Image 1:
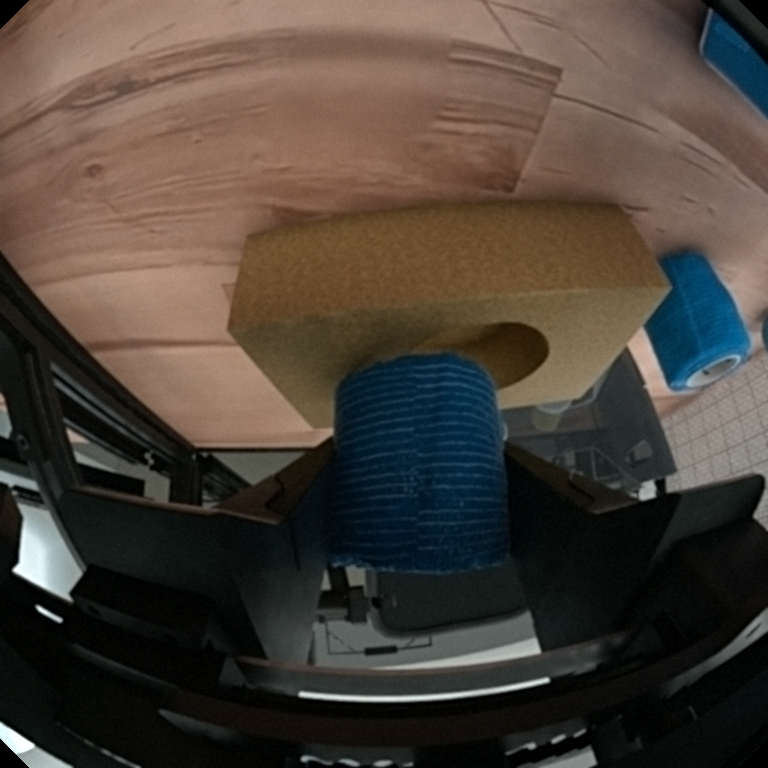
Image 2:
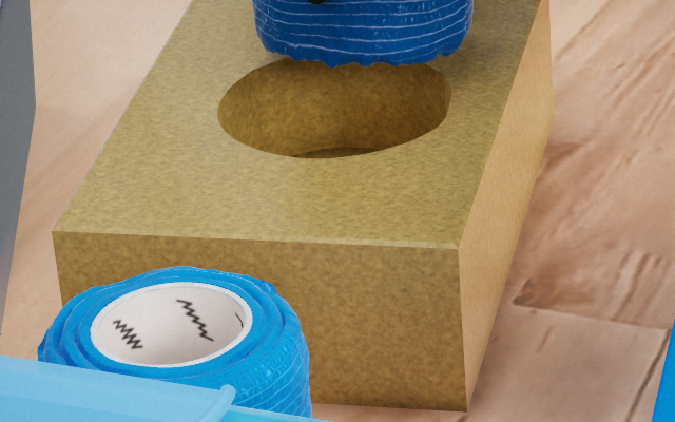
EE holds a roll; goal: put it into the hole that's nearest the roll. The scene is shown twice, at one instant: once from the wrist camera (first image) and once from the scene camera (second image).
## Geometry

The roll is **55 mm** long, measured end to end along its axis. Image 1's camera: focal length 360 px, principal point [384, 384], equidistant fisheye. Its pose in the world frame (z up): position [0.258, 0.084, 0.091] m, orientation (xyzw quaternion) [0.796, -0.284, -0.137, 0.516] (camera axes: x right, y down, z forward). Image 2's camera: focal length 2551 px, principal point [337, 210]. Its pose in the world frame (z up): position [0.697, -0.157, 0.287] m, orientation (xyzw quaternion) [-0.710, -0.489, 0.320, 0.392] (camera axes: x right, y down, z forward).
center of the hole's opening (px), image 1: [475, 366]
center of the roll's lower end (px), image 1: [414, 386]
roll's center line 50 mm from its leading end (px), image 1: [418, 552]
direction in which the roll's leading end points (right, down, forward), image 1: [0.00, -0.90, 0.44]
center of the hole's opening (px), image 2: [336, 101]
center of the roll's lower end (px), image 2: [367, 34]
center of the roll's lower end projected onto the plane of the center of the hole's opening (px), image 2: [368, 59]
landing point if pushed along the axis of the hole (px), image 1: [412, 369]
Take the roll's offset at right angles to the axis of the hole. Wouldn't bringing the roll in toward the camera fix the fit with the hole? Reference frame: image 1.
No
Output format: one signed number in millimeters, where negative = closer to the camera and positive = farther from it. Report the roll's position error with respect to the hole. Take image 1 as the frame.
-5
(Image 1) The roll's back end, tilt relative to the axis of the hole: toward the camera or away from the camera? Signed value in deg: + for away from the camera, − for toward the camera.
-1
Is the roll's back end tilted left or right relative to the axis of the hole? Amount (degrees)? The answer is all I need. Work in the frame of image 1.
left, 4 deg
